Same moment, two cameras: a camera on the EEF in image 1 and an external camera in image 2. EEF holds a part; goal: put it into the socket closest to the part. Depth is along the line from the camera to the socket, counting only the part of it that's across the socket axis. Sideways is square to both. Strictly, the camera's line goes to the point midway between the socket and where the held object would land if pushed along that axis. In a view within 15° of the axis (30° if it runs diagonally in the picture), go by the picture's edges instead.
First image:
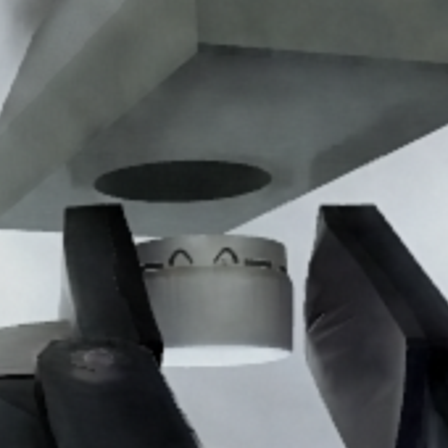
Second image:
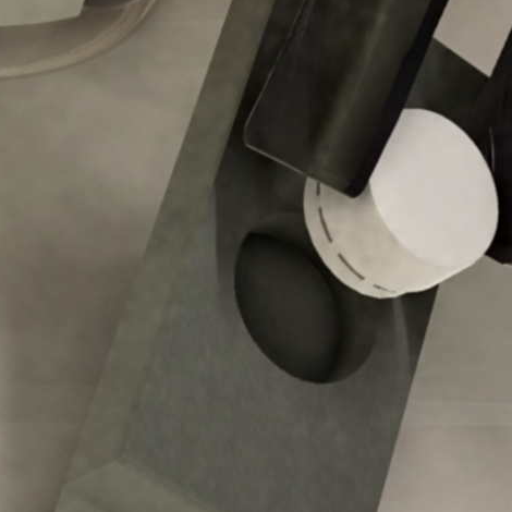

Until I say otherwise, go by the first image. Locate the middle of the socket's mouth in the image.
[181, 182]
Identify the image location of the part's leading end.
[201, 250]
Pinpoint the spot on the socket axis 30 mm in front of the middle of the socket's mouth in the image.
[187, 410]
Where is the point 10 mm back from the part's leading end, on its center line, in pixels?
[203, 329]
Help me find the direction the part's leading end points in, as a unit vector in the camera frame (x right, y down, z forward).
[0.00, -0.99, 0.16]
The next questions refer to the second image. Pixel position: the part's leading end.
[367, 221]
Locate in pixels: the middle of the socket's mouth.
[307, 297]
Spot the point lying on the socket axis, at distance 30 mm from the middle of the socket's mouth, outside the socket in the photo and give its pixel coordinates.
[456, 222]
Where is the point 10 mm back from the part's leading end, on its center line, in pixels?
[417, 196]
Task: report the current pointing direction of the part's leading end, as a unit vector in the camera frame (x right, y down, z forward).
[-0.55, 0.31, 0.77]
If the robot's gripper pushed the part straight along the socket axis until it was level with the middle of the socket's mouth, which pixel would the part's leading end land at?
[317, 247]
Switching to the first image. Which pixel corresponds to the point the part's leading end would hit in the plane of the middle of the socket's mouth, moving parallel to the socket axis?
[199, 168]
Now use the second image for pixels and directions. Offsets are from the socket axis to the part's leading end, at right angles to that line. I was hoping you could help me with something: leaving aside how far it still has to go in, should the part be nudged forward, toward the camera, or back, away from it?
forward
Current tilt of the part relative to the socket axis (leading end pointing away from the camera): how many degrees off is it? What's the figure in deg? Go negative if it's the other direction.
0
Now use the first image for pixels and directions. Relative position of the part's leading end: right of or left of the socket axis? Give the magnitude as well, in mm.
2.3 mm right
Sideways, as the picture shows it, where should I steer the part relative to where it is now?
Further left
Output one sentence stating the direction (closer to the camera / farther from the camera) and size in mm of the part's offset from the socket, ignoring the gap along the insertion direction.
The part is 7.3 mm closer to the camera.
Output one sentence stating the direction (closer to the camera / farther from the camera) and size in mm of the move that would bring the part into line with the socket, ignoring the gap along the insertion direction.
Move it 7.3 mm farther from the camera.
